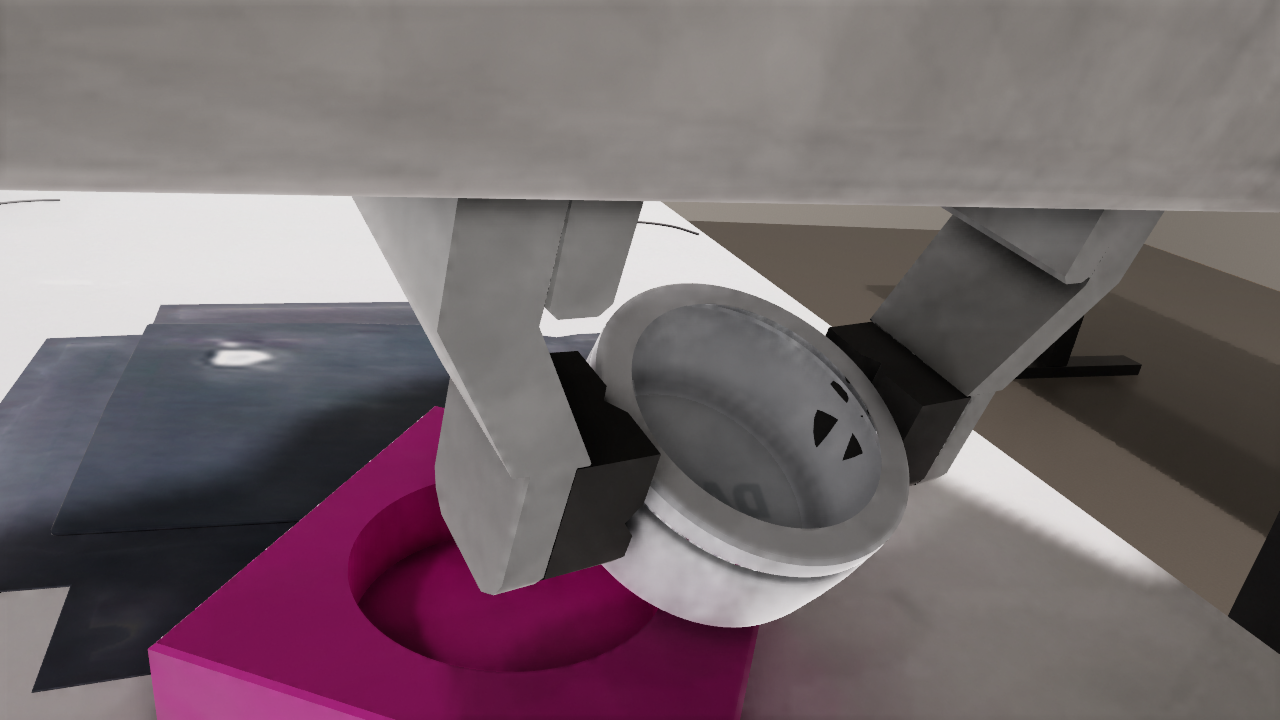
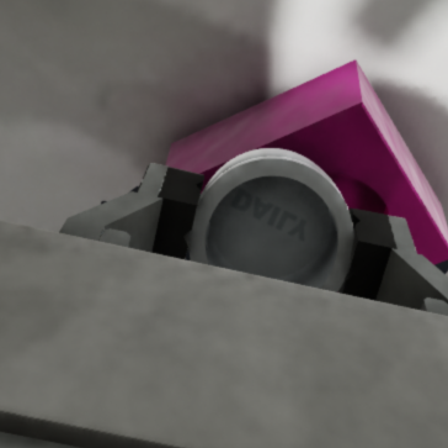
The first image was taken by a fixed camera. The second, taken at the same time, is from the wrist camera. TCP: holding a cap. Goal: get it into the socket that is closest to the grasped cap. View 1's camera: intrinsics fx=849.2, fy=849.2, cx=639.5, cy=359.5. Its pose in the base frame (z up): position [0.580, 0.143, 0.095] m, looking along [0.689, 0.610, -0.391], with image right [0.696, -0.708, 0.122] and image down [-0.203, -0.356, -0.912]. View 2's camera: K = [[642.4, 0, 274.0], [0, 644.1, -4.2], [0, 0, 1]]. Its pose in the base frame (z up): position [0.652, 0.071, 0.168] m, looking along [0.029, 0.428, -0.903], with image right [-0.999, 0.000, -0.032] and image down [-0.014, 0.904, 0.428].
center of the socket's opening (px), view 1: (512, 556)
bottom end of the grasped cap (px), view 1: (691, 493)
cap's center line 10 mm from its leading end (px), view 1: (725, 450)
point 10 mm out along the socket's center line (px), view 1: (517, 494)
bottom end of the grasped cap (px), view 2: (269, 217)
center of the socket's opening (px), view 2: (319, 227)
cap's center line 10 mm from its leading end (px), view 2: (270, 230)
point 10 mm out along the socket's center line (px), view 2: (320, 254)
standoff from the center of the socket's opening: 14.0 mm
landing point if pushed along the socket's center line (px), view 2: (271, 181)
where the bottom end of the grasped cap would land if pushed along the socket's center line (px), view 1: (676, 581)
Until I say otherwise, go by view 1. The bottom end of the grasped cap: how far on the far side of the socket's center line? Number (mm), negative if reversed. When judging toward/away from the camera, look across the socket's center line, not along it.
-1.2
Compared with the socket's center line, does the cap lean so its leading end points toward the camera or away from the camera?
away
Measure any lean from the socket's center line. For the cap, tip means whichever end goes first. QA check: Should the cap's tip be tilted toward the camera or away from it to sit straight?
The tip should be tilted 22° toward the camera.
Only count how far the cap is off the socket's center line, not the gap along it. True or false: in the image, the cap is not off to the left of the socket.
True
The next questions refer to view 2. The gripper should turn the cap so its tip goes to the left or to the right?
So the tip goes to the right.
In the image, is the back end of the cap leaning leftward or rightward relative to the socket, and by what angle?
Rightward, 4°
